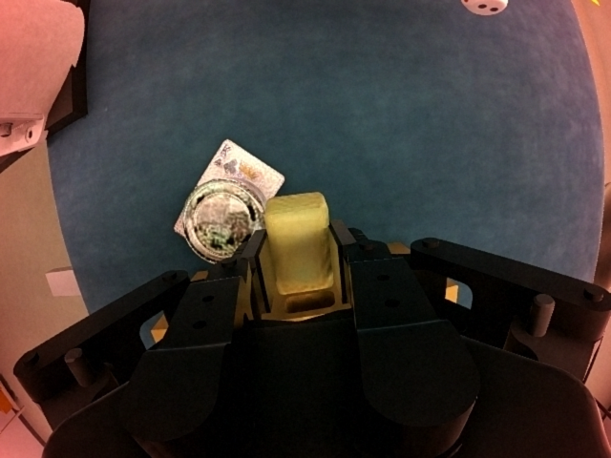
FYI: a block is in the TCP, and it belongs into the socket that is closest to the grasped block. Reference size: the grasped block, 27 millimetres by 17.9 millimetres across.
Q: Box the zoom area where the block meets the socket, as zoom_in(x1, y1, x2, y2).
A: zoom_in(180, 140, 420, 380)
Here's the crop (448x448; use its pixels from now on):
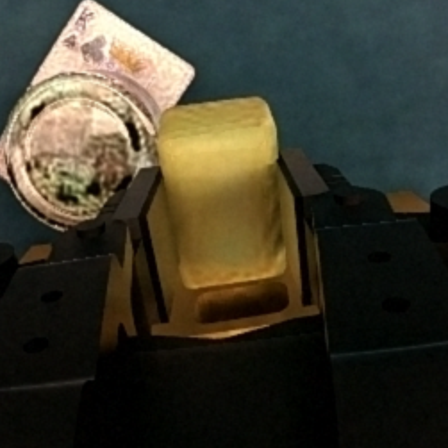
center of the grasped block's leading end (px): (235, 270)
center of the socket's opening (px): (241, 302)
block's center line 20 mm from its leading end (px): (225, 201)
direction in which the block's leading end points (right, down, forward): [0.12, 0.91, 0.39]
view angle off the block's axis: 55.3°
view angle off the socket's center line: 61.2°
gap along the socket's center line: 16 mm
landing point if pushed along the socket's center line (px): (243, 322)
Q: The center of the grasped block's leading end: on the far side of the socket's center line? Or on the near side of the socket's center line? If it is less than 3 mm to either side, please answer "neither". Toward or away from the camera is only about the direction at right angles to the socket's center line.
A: near side
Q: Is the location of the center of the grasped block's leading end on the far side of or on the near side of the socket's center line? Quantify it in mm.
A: near side, 12 mm
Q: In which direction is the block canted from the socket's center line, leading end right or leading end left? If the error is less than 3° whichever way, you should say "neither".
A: neither
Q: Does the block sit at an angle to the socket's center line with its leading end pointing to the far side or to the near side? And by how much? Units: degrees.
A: far side, 9.6°
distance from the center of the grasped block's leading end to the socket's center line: 12 mm
